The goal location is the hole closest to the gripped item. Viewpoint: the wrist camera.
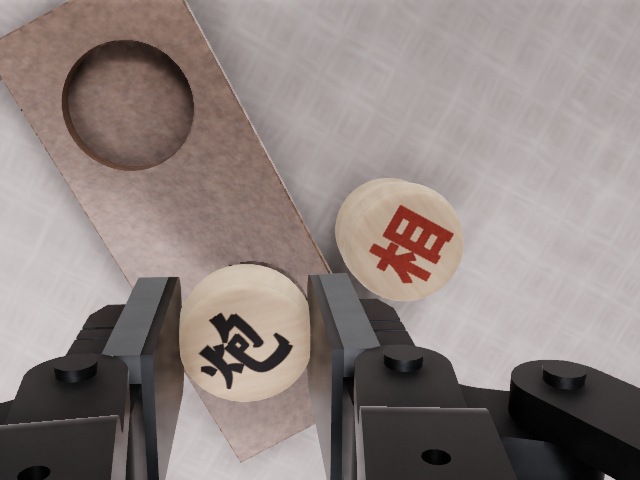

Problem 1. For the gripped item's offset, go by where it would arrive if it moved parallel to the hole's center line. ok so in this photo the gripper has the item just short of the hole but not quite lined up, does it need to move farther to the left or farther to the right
farther to the right

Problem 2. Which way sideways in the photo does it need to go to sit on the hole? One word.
right

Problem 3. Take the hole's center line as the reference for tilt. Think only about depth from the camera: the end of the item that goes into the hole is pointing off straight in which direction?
Toward the camera

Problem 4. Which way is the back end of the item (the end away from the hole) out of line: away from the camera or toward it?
Away from the camera

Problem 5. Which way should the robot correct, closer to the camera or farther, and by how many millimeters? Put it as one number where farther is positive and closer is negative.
+10.2 mm

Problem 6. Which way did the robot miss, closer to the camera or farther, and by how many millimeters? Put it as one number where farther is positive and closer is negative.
-10.2 mm

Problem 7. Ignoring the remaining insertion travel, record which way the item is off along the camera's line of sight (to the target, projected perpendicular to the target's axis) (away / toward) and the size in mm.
Toward, 10.2 mm
